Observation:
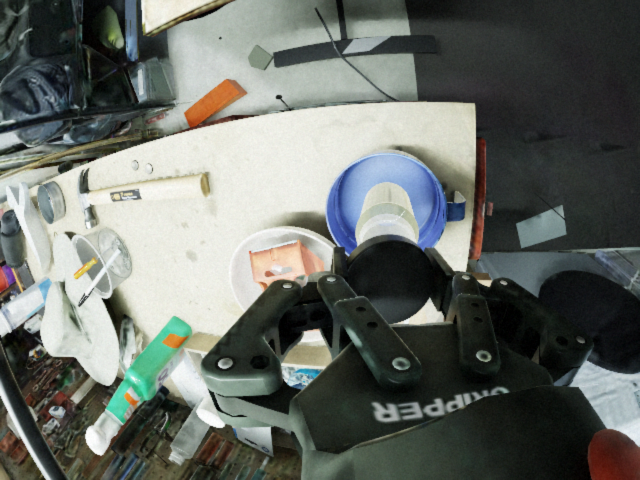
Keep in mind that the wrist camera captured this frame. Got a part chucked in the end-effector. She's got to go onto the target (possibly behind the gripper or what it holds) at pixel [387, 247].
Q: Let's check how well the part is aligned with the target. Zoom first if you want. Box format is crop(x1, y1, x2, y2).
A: crop(280, 170, 450, 340)
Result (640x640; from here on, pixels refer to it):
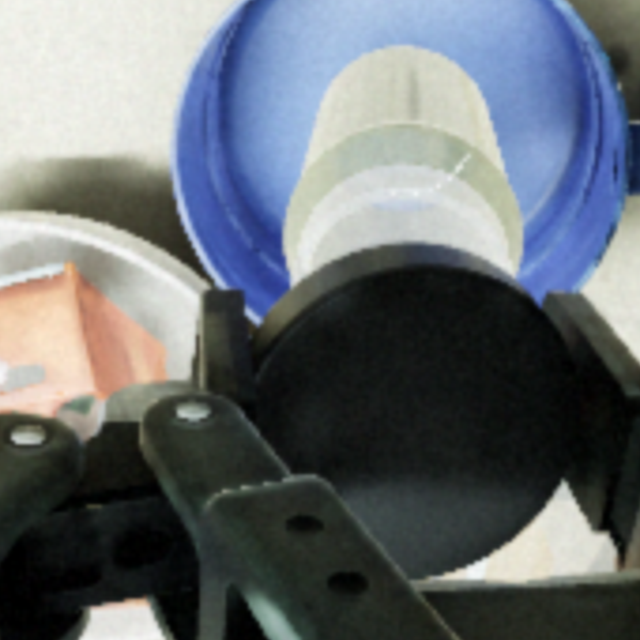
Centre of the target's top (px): [402, 292]
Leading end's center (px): [400, 402]
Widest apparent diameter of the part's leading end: 333 px
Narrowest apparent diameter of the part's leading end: 295 px
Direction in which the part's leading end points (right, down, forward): [0.04, -0.31, 0.95]
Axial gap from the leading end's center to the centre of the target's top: 3.73 cm
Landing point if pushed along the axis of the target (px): [403, 294]
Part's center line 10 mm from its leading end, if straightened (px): [399, 439]
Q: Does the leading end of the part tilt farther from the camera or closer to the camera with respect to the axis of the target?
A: Farther
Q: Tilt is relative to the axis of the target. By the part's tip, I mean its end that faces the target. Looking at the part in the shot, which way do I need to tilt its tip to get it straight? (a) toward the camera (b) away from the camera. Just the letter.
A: a
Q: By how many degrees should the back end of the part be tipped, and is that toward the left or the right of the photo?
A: 11°, toward the left.
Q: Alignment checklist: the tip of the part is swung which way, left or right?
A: left
